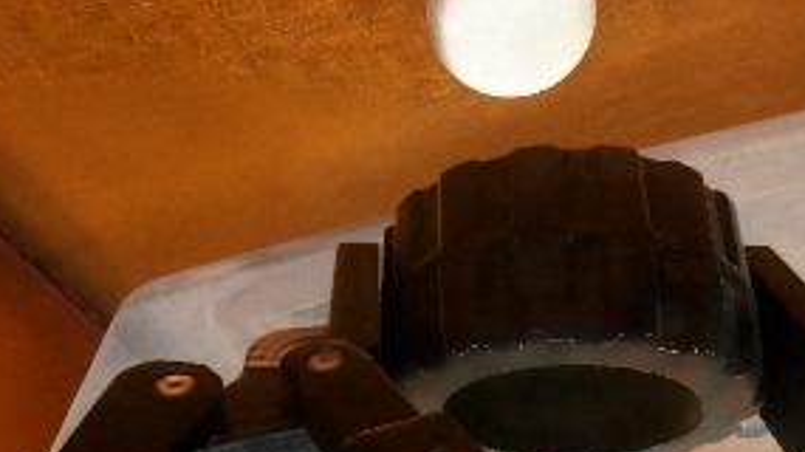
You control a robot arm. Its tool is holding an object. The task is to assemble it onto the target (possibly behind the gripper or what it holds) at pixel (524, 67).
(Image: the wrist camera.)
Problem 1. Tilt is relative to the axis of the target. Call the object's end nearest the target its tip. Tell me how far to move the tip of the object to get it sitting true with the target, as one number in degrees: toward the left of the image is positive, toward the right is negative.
8°
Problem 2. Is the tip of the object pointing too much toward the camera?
Yes
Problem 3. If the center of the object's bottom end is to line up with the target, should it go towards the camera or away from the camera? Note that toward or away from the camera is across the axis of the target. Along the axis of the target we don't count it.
towards
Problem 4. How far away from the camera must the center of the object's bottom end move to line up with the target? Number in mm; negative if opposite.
-3.3
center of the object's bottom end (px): [555, 242]
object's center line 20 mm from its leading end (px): [564, 347]
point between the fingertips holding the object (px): [543, 286]
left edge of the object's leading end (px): [389, 260]
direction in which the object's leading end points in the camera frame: [0.05, -0.81, 0.59]
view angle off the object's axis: 59°
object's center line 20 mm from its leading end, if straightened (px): [580, 340]
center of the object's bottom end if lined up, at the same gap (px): [567, 228]
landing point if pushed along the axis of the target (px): [515, 81]
